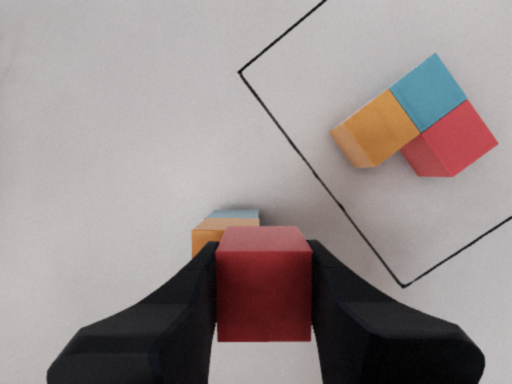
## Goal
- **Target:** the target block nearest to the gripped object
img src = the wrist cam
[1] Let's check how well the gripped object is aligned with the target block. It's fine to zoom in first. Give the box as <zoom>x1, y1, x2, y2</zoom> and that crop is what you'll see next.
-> <zoom>120, 114, 390, 384</zoom>
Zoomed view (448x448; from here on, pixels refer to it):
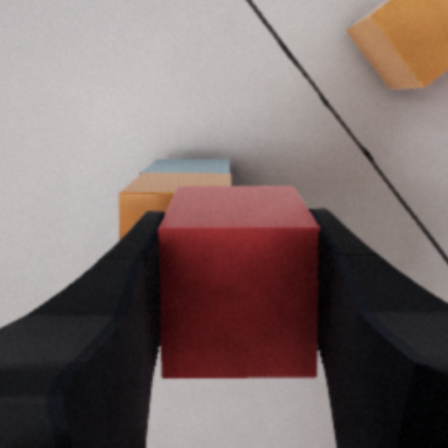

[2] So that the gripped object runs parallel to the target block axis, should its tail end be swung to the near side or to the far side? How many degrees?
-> Near side, 3°

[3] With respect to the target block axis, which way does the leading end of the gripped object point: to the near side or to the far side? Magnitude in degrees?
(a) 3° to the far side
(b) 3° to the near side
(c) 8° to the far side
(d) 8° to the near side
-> b

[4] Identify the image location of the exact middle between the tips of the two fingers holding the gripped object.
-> (237, 230)

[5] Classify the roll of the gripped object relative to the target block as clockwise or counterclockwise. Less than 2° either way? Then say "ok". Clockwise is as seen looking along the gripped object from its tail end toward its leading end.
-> ok

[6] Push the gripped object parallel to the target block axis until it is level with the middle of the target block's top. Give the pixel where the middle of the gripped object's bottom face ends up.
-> (235, 238)

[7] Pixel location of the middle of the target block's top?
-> (174, 248)

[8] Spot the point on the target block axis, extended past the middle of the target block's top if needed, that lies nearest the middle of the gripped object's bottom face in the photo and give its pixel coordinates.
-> (172, 251)

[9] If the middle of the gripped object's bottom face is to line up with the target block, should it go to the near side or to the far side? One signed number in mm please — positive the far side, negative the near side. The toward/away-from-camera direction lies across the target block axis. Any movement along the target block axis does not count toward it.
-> 7.6

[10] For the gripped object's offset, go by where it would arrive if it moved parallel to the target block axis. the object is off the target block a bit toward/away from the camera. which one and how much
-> toward, 7.6 mm

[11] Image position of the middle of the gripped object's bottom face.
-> (235, 242)

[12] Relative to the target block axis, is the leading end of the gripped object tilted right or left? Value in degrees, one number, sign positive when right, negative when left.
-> -1

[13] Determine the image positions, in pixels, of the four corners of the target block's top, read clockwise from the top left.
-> (117, 191), (231, 193), (230, 303), (118, 301)

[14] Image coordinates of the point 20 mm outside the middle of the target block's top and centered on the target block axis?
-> (164, 271)
